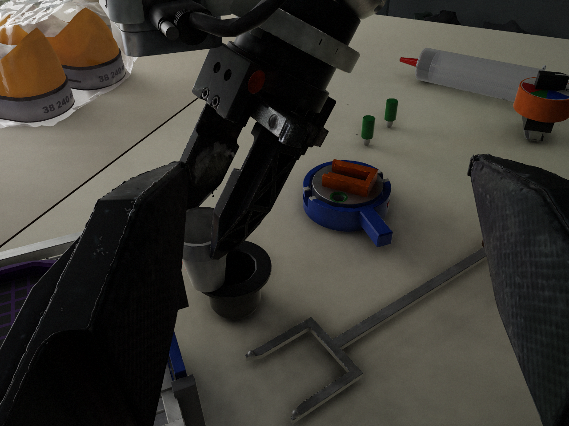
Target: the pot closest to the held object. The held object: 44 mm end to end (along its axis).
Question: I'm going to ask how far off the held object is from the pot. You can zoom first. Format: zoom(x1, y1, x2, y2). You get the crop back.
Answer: zoom(100, 160, 280, 340)
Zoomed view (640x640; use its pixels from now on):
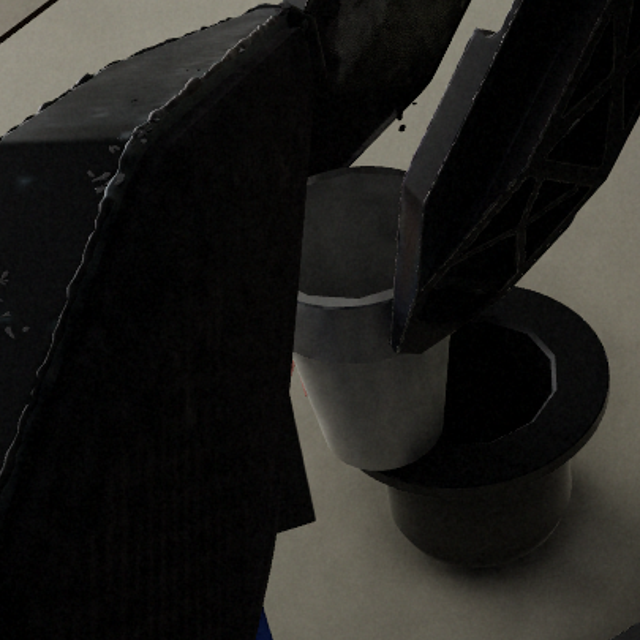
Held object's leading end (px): [384, 426]
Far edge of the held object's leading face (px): [379, 383]
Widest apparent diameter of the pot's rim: 175 px
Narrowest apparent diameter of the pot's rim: 123 px
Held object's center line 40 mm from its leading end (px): [357, 252]
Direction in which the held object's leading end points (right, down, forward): [0.00, 0.76, 0.65]
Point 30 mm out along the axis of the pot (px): [451, 250]
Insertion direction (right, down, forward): [0.02, 0.77, 0.64]
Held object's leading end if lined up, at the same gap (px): [466, 373]
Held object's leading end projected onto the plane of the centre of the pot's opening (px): [385, 431]
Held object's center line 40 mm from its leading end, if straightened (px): [355, 249]
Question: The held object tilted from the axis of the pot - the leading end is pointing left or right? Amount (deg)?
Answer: 0°
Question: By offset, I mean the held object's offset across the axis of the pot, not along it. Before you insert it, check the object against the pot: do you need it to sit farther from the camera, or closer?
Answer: Farther
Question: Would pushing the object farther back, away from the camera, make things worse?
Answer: No
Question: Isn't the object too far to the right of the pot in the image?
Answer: No
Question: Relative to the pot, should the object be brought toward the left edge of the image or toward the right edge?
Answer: It should be brought toward the right edge.
